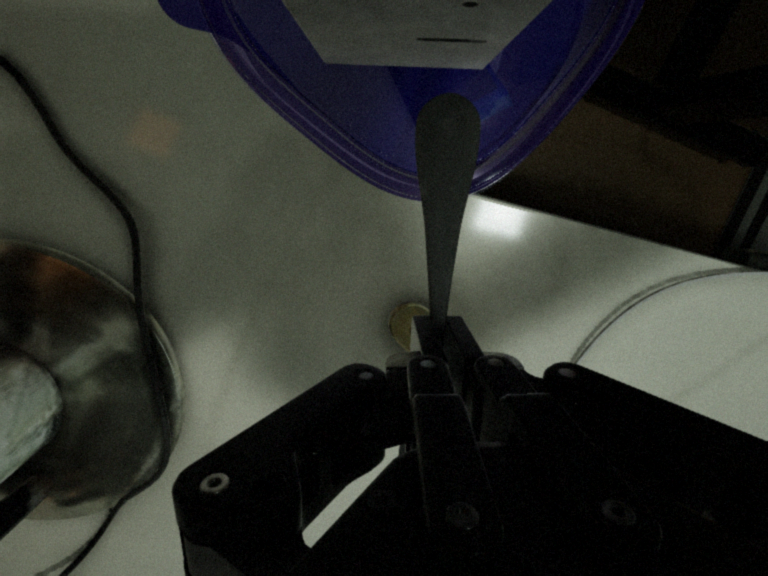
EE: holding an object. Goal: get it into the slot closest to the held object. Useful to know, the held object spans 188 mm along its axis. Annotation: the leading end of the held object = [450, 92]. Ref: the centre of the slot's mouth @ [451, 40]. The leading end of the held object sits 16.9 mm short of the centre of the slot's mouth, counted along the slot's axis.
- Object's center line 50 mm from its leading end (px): [441, 241]
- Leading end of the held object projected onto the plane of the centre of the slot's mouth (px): [454, 35]
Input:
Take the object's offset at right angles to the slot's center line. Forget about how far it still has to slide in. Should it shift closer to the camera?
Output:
No
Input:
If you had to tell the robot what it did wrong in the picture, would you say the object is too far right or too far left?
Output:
I'd say it's too far right.
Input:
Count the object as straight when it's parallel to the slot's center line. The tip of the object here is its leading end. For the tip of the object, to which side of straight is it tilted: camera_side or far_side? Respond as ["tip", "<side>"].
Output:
["tip", "far_side"]
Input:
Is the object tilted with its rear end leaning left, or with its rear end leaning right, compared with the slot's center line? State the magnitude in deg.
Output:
Right, 1°
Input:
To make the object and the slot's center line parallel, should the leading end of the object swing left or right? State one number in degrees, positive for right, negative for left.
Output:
1
